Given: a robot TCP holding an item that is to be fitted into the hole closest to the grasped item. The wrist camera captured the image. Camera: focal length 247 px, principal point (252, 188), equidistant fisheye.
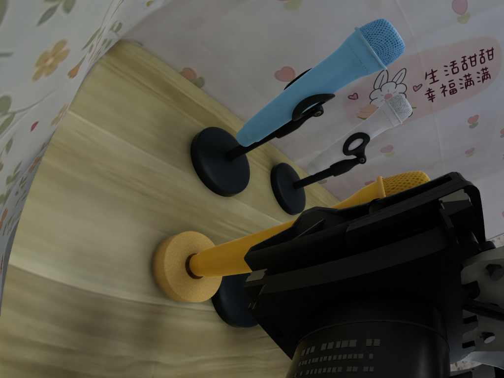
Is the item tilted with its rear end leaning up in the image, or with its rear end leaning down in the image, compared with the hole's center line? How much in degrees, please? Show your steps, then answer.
Leading end at (198, 265)
50 mm back along its center line: (229, 258)
If it were straight, that would be at (229, 259)
The difference has a component of 0.8 px up in the image
At about 1.05 px/mm, that's 0.8 / 1.05 = 0.8 mm
Its rear end leans asin(0.8 / 50) = 1° that way, so its leading end points down in the image
Answer: up, 1°

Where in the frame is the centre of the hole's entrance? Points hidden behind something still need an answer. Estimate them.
(196, 266)

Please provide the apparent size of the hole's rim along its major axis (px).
26 px

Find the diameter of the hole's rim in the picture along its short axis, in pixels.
21 px

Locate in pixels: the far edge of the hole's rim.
(206, 264)

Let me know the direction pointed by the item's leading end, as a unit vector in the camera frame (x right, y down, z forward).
[-0.75, 0.34, 0.57]

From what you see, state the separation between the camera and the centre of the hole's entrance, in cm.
27.5 cm

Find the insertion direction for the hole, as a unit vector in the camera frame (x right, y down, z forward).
[-0.75, 0.33, 0.58]

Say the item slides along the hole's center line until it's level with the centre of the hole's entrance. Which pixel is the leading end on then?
(197, 265)
